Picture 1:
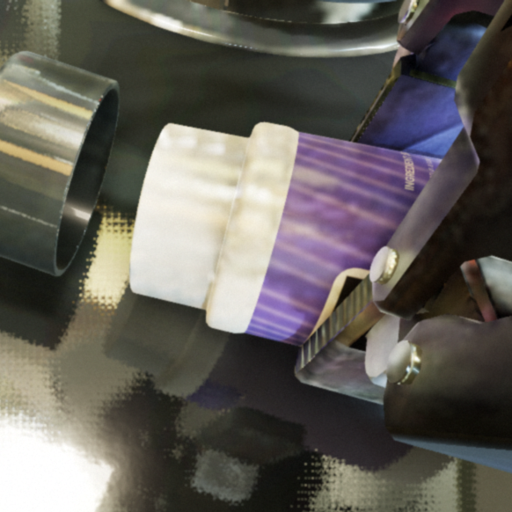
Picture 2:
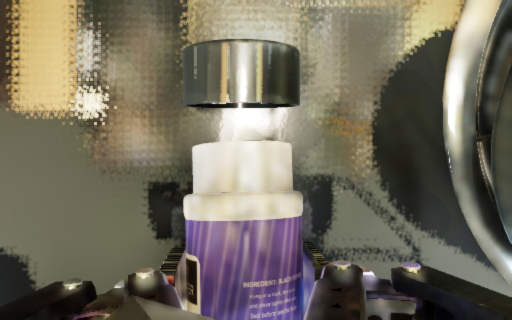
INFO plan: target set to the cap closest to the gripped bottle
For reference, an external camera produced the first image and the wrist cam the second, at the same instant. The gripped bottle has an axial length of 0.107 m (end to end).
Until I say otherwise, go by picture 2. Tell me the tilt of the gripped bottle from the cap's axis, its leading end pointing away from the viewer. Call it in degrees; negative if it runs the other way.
9
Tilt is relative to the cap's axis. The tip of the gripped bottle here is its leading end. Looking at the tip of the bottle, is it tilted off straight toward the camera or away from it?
Away
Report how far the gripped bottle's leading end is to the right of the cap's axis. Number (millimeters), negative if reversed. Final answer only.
0
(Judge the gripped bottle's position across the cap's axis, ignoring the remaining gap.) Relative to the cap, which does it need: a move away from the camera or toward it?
toward
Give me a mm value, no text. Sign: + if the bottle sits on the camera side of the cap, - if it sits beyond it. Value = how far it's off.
-2
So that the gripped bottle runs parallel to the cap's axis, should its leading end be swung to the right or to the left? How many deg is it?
1° right
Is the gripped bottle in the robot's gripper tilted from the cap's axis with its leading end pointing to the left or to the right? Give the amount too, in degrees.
1° left
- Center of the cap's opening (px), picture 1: (88, 184)
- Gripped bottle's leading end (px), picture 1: (151, 211)
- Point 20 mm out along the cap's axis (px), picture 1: (171, 213)
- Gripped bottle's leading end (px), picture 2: (242, 146)
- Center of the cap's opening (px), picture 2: (241, 105)
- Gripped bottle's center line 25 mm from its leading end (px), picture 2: (243, 211)
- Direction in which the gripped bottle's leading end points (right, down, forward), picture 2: [-0.03, -1.00, 0.08]
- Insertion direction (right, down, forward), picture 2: [0.00, -1.00, -0.09]
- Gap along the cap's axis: 16 mm
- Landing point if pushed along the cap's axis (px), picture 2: (242, 106)
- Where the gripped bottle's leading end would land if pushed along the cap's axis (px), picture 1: (87, 188)
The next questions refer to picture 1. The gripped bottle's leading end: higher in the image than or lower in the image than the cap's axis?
Lower
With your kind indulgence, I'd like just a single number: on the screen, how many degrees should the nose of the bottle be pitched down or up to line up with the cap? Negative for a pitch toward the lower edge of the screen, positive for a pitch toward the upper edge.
+7°
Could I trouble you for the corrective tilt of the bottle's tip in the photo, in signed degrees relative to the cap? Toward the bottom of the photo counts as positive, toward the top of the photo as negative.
-7°
